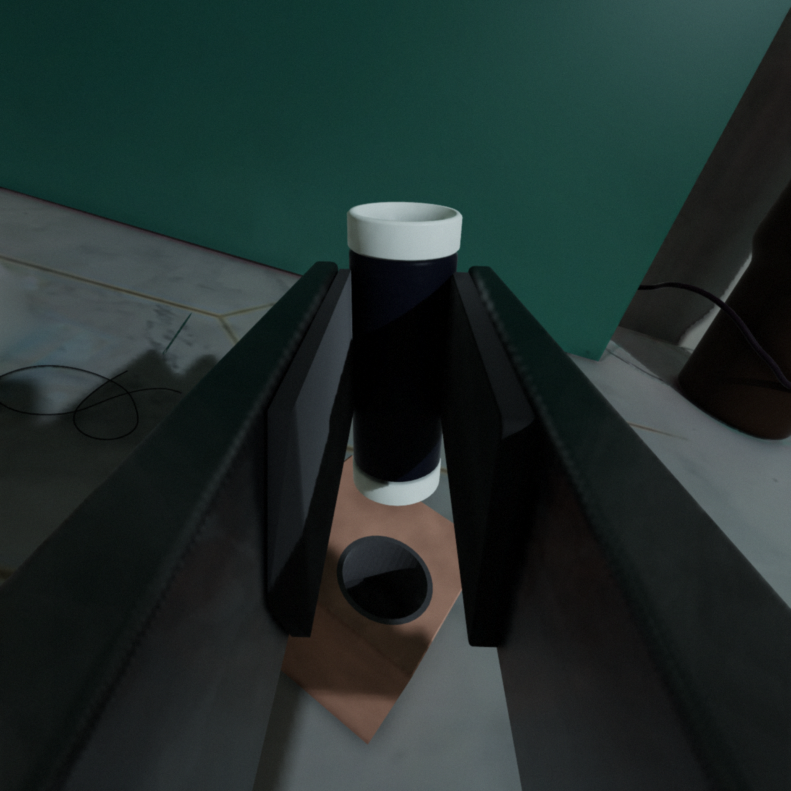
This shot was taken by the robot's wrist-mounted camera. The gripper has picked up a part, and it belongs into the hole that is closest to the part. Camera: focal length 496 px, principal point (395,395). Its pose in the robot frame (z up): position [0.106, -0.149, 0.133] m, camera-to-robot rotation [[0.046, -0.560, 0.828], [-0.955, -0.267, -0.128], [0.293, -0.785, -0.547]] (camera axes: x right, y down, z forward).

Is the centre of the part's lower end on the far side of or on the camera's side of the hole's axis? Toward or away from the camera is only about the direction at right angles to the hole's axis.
Far side
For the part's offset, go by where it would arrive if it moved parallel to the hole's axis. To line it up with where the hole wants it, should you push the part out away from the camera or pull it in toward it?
Pull in
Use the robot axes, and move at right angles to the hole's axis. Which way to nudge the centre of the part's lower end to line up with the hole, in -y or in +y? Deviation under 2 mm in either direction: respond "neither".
-y
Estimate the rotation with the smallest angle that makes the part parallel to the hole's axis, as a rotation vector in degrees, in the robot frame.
[16, -4, 0]
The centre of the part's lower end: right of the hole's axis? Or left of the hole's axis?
Left
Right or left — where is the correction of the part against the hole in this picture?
Right
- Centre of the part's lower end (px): (396,477)
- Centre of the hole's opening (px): (385,576)
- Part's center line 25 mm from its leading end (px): (399,379)
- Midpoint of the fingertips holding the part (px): (400,345)
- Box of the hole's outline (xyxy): [342, 540, 427, 619]
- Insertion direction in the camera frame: [-0.29, 0.78, 0.55]
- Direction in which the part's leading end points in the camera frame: [-0.02, 0.86, 0.50]
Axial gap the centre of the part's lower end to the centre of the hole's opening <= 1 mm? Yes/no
No
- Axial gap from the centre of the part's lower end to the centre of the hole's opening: 22.6 mm
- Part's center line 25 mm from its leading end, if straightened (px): (433,389)
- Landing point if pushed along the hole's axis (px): (369,540)
